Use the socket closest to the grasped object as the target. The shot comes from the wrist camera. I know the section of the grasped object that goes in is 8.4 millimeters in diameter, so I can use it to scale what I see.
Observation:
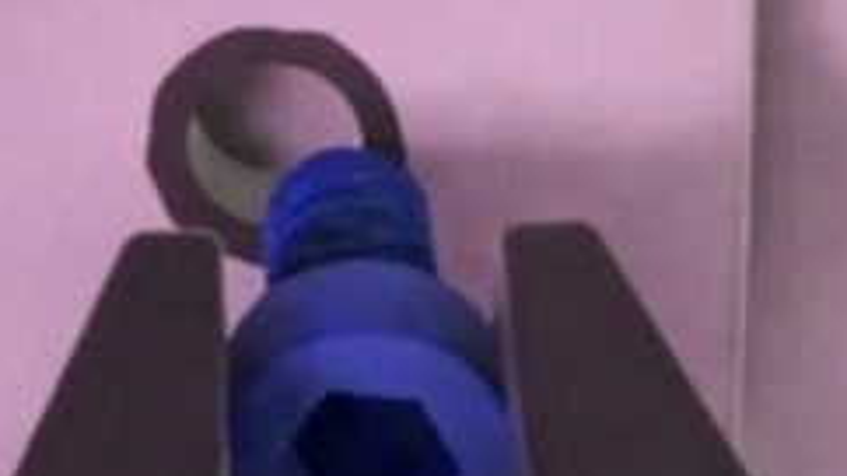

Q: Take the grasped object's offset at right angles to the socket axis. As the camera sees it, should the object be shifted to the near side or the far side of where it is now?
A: the near side

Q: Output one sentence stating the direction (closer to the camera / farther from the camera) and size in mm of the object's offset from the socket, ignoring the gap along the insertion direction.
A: The object is 3.4 mm farther from the camera.

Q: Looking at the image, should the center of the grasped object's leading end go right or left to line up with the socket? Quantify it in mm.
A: left, 3.6 mm

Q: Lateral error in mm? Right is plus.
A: 3.6 mm

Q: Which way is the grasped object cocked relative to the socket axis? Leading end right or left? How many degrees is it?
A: right, 0.2°

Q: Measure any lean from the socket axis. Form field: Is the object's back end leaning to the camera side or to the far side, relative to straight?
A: The back end leans 3.2° to the far side.

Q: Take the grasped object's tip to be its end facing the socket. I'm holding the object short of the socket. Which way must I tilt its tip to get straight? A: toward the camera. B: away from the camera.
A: B
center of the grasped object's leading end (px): [346, 218]
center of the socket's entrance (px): [274, 148]
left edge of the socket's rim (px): [185, 149]
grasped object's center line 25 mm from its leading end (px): [353, 435]
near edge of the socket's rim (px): [273, 63]
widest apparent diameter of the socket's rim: 176 px
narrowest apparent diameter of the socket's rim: 167 px
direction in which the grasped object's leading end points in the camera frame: [-0.02, -0.40, 0.92]
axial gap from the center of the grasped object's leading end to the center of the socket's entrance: 1.0 mm
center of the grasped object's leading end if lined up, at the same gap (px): [274, 154]
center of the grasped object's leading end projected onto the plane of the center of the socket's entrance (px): [346, 212]
